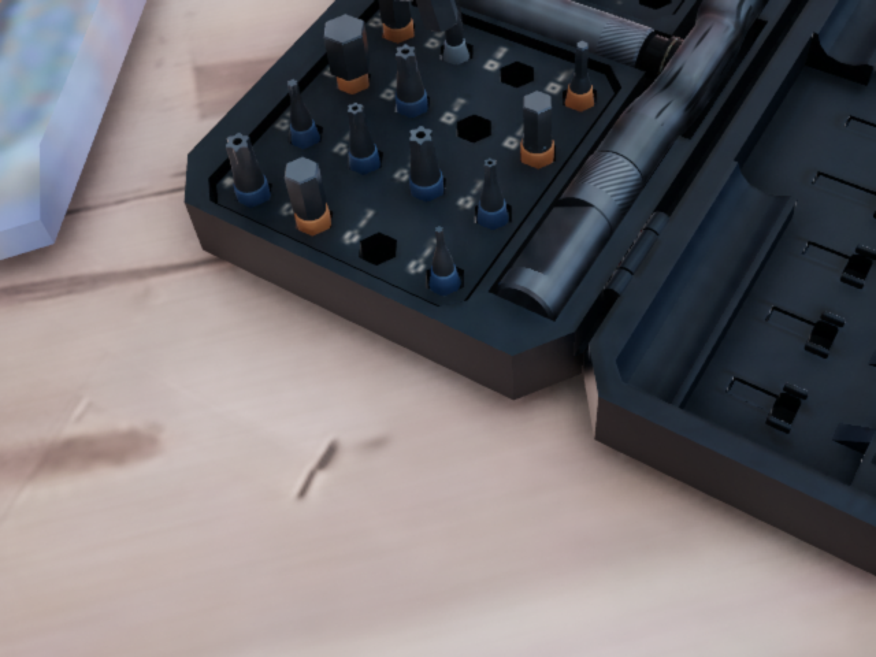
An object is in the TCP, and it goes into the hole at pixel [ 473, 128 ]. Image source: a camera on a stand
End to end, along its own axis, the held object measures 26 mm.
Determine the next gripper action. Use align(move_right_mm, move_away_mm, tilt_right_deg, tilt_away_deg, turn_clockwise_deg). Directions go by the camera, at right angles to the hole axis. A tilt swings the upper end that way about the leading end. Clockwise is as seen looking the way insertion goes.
align(4.6, -7.3, 11, -5, 0)
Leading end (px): (442, 22)
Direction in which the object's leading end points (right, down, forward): [0.26, 0.61, 0.75]
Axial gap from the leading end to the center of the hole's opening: 2.2 cm
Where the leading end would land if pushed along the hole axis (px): (449, 105)
